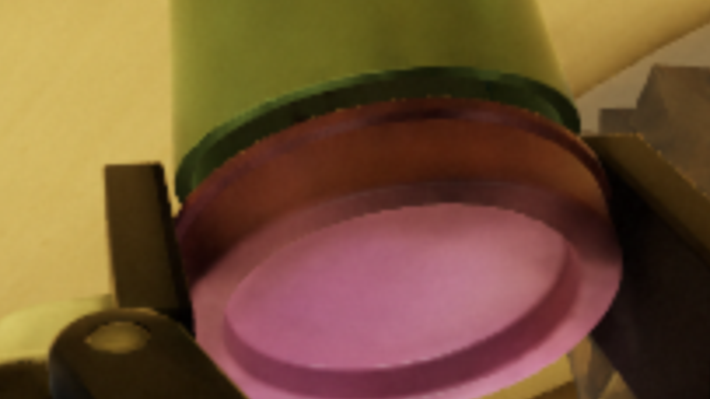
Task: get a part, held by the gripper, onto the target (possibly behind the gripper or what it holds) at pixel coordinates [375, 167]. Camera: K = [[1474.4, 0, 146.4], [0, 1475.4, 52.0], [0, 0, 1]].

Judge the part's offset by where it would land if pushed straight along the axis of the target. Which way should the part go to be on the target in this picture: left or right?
right
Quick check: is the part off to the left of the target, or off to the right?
It's off to the left.
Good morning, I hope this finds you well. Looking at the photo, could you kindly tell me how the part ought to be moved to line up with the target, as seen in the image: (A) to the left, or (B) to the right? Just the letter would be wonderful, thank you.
B
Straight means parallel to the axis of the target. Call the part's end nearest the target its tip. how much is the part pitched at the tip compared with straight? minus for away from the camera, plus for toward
-12°
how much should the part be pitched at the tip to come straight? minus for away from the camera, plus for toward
+12°
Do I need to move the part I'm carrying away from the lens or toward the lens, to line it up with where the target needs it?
I need to move it toward the lens.
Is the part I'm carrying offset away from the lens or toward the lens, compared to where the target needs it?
It's offset away from the lens.
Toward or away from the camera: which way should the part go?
Toward the camera
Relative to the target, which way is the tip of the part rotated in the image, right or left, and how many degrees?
Left, 2 degrees
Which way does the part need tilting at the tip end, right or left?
Right
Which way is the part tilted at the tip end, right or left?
Left
